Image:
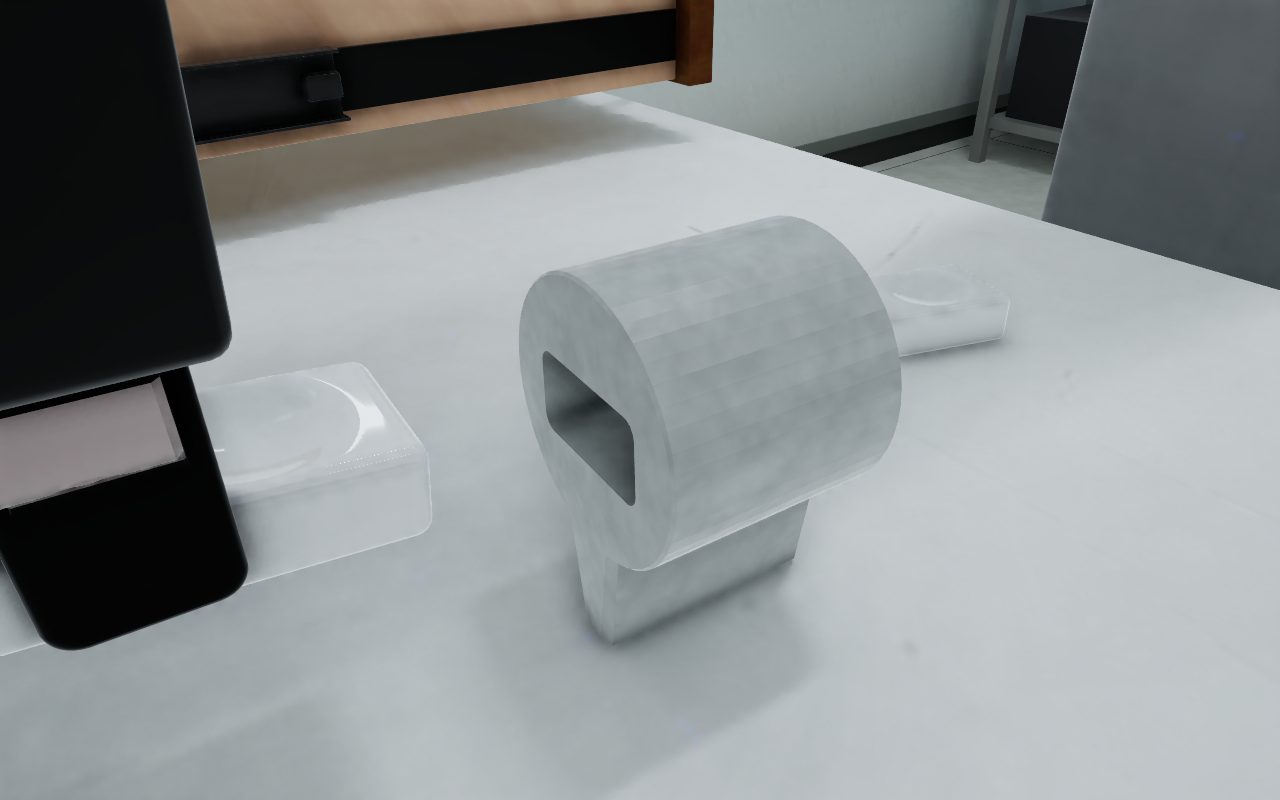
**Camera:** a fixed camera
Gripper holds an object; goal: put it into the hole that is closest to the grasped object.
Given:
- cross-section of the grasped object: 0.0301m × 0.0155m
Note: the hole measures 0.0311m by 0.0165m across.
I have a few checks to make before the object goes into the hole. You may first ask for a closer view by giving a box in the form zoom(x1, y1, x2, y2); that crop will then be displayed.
zoom(120, 10, 780, 670)
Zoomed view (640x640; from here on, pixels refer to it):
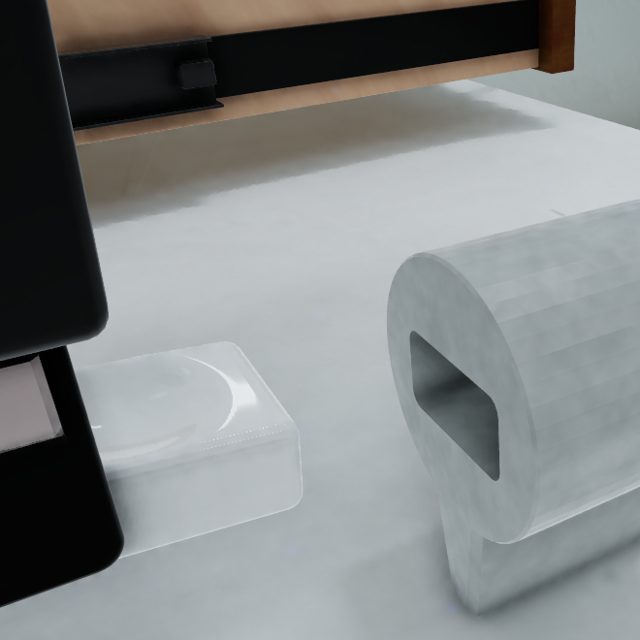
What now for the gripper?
Swing the object's tail end 5° down in the image and 5° away from the camera, pivoting on its leading end. Turn it 2° counterclockwise, as seen from its tail end. Shift the object 6.9 mm down in the image. Then guide it straight in.
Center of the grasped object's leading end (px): (271, 417)
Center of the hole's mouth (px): (451, 402)
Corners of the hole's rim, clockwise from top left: (408, 324), (498, 403), (499, 487), (414, 400)
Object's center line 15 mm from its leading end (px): (172, 440)
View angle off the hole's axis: 67°
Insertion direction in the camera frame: [0.85, -0.29, 0.45]
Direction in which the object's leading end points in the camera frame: [0.83, -0.20, 0.52]
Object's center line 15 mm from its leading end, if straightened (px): (174, 449)
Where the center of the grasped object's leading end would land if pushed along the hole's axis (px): (439, 364)
